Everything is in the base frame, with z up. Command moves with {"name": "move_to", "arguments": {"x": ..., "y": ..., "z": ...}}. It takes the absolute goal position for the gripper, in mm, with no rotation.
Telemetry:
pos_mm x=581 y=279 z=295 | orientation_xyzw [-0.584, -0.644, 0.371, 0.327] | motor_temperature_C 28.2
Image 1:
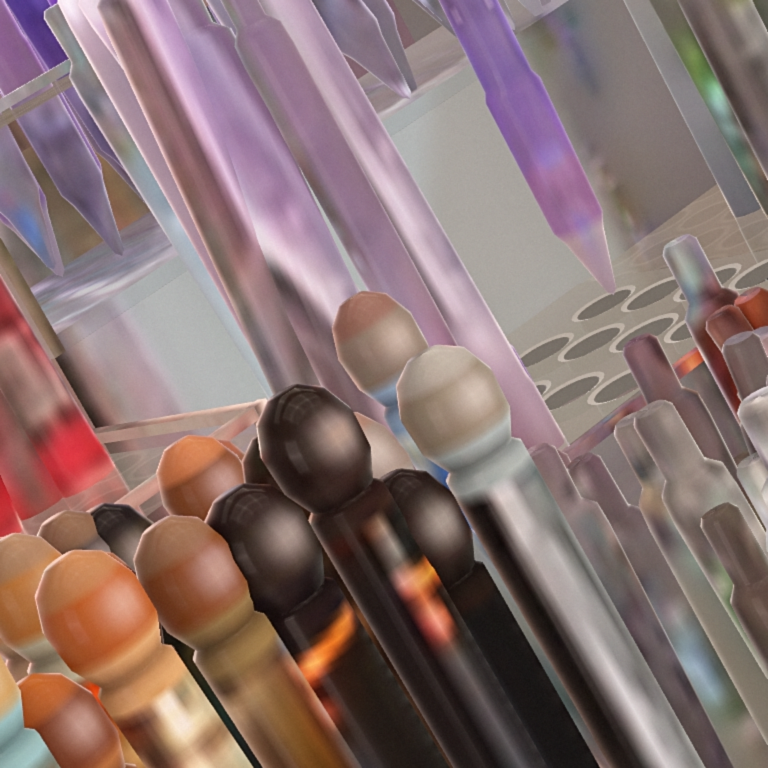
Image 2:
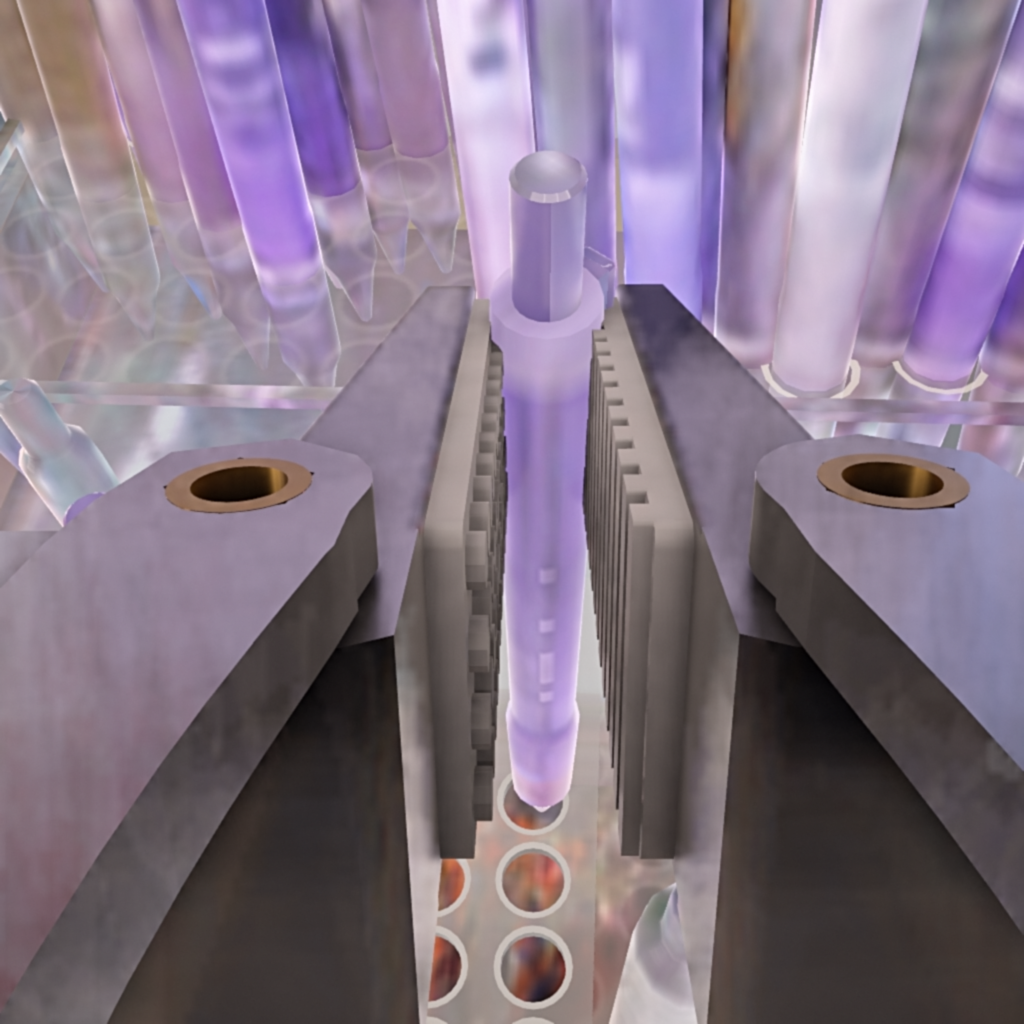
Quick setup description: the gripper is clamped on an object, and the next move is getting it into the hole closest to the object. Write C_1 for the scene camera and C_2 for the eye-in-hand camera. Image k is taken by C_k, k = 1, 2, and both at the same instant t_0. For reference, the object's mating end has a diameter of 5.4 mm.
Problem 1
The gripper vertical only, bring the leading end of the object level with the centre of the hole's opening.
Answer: {"name": "move_to", "arguments": {"x": 581, "y": 279, "z": 294}}
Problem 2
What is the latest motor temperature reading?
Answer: 28.2 C
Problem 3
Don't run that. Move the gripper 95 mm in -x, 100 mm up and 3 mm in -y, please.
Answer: {"name": "move_to", "arguments": {"x": 486, "y": 276, "z": 395}}
